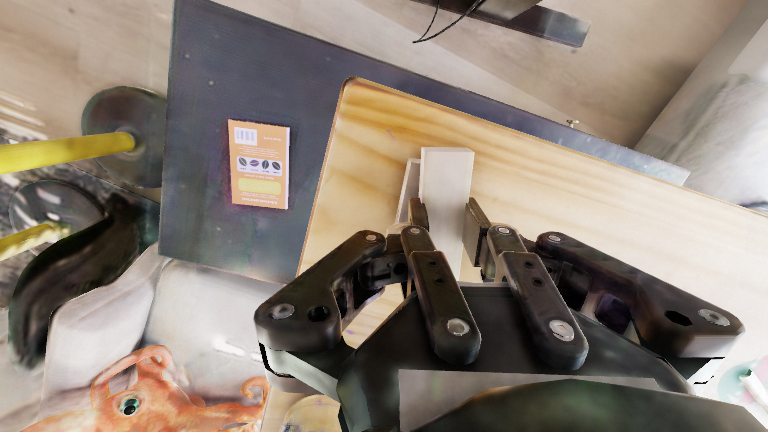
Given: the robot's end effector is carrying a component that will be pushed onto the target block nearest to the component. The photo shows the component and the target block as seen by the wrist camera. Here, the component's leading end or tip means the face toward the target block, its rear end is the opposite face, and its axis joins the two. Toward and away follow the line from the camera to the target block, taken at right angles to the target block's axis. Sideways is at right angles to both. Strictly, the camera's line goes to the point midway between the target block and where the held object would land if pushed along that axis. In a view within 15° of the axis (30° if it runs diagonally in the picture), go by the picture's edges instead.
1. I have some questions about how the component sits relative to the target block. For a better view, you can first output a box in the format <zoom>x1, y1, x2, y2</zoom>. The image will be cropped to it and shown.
<zoom>360, 80, 610, 330</zoom>
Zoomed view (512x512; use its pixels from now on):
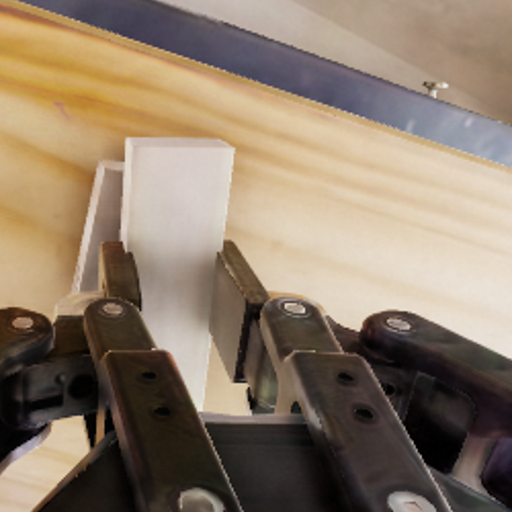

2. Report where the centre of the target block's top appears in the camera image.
x=118, y=302

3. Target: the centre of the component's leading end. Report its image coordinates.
x=161, y=272

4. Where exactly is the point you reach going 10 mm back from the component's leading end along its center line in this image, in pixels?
x=167, y=285

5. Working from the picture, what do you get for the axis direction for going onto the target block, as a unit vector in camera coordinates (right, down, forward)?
[-0.02, -0.36, 0.93]

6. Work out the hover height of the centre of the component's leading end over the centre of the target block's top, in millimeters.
1.2 mm

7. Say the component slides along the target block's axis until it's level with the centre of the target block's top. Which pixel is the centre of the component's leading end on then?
x=160, y=270

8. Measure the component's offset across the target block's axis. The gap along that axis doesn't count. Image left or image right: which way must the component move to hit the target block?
Image left

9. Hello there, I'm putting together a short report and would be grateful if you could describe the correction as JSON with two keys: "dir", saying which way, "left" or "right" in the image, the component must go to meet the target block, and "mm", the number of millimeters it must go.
{"dir": "left", "mm": 14.4}

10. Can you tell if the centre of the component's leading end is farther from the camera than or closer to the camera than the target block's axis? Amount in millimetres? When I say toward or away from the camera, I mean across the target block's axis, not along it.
closer, 4.2 mm

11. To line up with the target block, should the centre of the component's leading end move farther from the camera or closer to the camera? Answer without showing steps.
farther

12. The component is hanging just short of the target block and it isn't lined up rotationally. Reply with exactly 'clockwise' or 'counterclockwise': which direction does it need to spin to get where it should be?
clockwise

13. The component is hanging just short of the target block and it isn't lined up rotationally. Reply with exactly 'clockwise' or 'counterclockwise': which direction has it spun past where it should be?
counterclockwise

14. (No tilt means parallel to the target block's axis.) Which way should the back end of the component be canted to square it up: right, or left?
It should be canted right.
